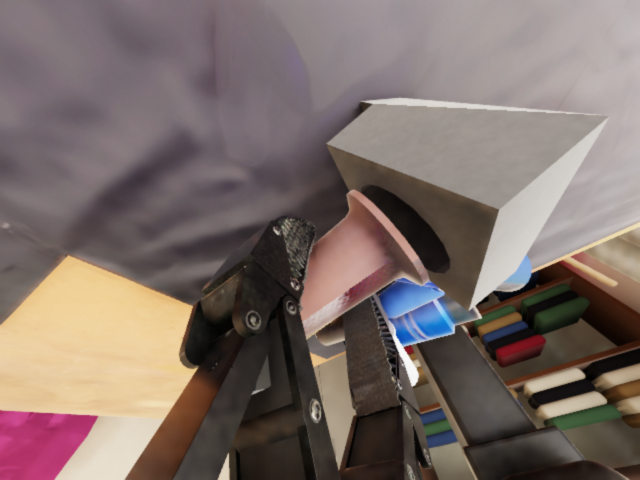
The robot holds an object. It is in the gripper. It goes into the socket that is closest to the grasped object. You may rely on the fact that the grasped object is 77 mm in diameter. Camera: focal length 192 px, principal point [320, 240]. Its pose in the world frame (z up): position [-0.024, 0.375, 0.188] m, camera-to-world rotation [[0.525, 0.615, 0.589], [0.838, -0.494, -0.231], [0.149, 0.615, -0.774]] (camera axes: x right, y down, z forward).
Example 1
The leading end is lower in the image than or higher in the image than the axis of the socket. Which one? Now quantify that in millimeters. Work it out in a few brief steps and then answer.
Leading end at [385, 235], socket at [398, 229]
Gap along the axis ≈ 9.6 mm
Pushed straight in, it lands at [396, 226]
Its miss has a component of 4.1 px toward the top of the picture
Scale that way ≈ 1.47 px/mm
Offset = 4.1 / 1.47 = 2.8 mm
=> 2.8 mm higher
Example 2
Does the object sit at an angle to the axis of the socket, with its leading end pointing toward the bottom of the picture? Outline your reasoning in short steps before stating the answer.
Leading end at [385, 235]
50 mm back along its center line: [328, 277]
If it were straight, that would be at [330, 281]
The difference has a component of 4.6 px toward the top of the picture
At about 1.44 px/mm, that's 4.6 / 1.44 = 3.2 mm
Its back end leans asin(3.2 / 50) = 4° that way, so its leading end points toward the bottom of the picture
=> yes
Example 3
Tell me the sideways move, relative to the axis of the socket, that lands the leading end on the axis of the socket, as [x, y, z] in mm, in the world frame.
[4.1, 0.0, 0.1]
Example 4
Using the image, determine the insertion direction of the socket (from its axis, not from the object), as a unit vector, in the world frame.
[0.00, 0.96, -0.28]
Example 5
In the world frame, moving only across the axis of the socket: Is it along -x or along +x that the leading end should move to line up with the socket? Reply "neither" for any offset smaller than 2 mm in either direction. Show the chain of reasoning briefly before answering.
Move toward the bottom of the picture ≈ 2.8 mm, along [0.67, 0.21, 0.71]
Move to the far side ≈ 3.0 mm, along [0.74, -0.19, -0.64]
x: 2.8 × 0.67 + 3.0 × 0.74 = 4.1 mm
=> +x
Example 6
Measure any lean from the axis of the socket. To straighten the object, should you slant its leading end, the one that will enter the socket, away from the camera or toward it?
away
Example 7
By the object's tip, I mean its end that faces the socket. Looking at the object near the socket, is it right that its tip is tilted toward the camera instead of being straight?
Yes
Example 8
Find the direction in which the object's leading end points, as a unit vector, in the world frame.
[-0.04, 0.99, -0.17]
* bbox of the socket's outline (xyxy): [360, 184, 450, 272]
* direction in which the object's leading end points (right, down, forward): [0.78, -0.61, -0.12]
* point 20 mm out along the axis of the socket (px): [376, 248]
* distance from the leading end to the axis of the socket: 4.1 mm
